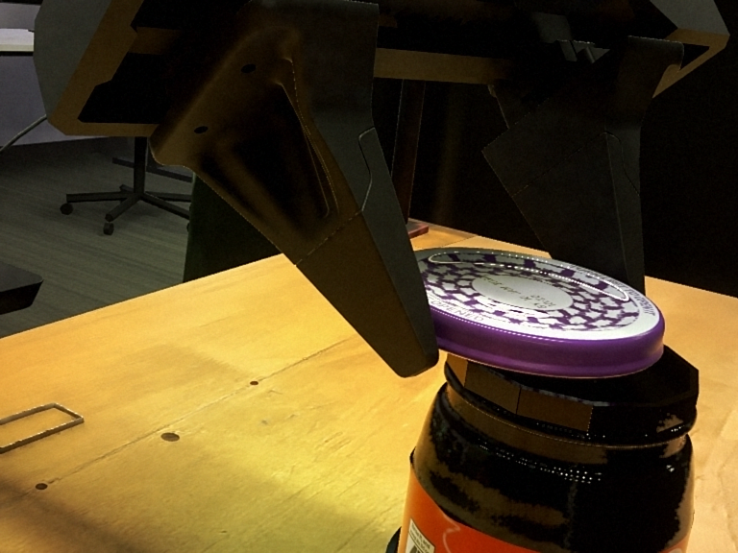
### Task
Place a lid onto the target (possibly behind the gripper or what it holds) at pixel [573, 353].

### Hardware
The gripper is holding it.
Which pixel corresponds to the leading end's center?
(516,318)
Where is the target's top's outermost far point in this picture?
(576,315)
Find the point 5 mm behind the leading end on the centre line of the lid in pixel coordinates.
(520,298)
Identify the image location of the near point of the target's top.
(569,401)
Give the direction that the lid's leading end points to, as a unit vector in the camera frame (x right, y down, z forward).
[-0.13, 0.94, 0.30]
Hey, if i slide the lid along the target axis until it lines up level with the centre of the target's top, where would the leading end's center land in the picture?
(511,351)
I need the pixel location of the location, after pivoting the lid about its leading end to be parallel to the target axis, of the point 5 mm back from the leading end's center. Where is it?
(520,298)
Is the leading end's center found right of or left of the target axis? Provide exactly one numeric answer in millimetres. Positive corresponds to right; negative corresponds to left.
-14.6
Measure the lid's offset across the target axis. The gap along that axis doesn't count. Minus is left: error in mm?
-14.6 mm
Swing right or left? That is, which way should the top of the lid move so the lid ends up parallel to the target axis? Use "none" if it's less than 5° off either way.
none
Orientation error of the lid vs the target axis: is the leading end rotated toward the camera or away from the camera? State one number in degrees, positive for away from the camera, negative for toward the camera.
0
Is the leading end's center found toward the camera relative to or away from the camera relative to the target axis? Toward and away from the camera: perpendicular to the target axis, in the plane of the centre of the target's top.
Toward
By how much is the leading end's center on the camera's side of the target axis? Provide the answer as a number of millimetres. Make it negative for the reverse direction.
7.0
